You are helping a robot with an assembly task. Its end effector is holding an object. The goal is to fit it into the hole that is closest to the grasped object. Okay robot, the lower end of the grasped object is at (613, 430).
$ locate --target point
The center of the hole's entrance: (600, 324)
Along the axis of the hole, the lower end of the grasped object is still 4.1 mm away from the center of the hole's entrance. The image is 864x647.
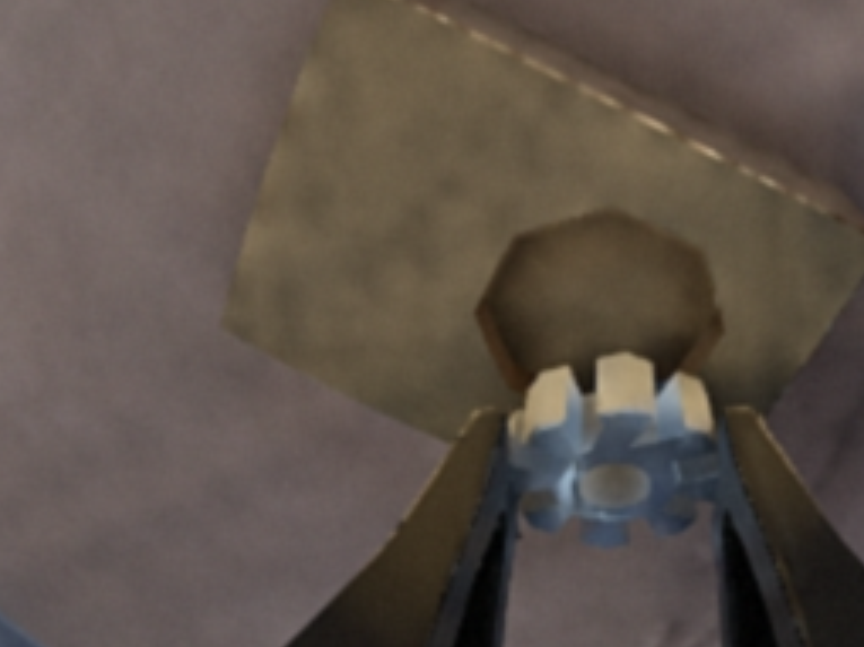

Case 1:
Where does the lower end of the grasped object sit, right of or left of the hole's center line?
right
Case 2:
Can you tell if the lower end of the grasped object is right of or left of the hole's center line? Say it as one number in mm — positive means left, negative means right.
-1.8
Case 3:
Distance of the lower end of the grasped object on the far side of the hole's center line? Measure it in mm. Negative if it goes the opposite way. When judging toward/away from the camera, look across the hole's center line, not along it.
17.1
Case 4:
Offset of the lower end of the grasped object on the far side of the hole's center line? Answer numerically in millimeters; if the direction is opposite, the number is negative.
17.1
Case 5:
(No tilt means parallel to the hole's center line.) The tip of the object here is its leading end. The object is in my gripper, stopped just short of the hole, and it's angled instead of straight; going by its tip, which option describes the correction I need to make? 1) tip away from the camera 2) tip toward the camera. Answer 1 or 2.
1
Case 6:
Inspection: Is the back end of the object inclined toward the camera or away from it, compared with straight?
The back end is inclined 6° away from the camera.
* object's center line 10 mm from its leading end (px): (614, 477)
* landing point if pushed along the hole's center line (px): (613, 414)
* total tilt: 6°
